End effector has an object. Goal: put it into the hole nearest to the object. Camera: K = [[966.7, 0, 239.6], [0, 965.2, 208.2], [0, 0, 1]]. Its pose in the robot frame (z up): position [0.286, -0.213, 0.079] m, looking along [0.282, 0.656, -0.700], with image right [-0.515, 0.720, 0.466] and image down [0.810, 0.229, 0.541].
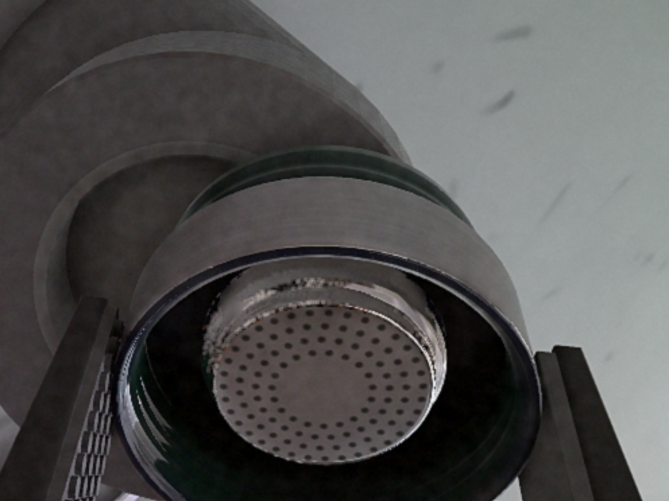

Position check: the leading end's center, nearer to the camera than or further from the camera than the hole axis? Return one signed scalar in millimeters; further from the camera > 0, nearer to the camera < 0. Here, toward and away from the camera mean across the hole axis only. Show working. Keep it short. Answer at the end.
Leading end at [323, 279], hole at [193, 298]
Gap along the axis ≈ 9.5 mm
Pushed straight in, it lands at [322, 260]
Its miss has a component of 55.8 px nearer to the camera
Scale that way ≈ 4.54 px/mm
Offset = 55.8 / 4.54 = 12.3 mm
=> -12.3
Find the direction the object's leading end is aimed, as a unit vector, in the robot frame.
[-0.25, 0.47, -0.84]
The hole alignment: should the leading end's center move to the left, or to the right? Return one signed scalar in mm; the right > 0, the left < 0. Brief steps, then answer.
Leading end at [323, 279], hole at [193, 298]
Gap along the axis ≈ 9.5 mm
Pushed straight in, it lands at [322, 260]
Its miss has a component of 122.6 px to the right
Scale that way ≈ 4.94 px/mm
Offset = 122.6 / 4.94 = 24.8 mm
=> -24.8
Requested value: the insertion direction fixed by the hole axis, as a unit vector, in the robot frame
[-0.03, 0.60, -0.80]
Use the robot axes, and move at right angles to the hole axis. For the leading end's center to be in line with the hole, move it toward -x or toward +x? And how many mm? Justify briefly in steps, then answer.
Move to the right ≈ -24.8 mm, along [-0.40, 0.73, 0.56]
Move further from the camera ≈ 12.3 mm, along [0.91, 0.34, 0.22]
x: -24.8 × -0.4 + 12.3 × 0.91 = 21.1 mm
=> +x, 21.1 mm
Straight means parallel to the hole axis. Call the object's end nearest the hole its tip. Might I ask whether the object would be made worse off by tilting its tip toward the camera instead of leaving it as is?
Yes
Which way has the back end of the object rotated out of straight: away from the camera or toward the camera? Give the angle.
Away from the camera, 14°
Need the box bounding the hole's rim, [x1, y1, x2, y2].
[47, 154, 343, 428]
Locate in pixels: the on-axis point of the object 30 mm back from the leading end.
[322, 389]
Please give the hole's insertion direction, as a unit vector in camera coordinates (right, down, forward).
[0.07, -0.32, 0.94]
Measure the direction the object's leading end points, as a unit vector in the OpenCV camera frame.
[0.08, -0.55, 0.83]
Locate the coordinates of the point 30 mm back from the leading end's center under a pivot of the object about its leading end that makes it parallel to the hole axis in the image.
[324, 351]
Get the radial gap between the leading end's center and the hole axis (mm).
27.7 mm
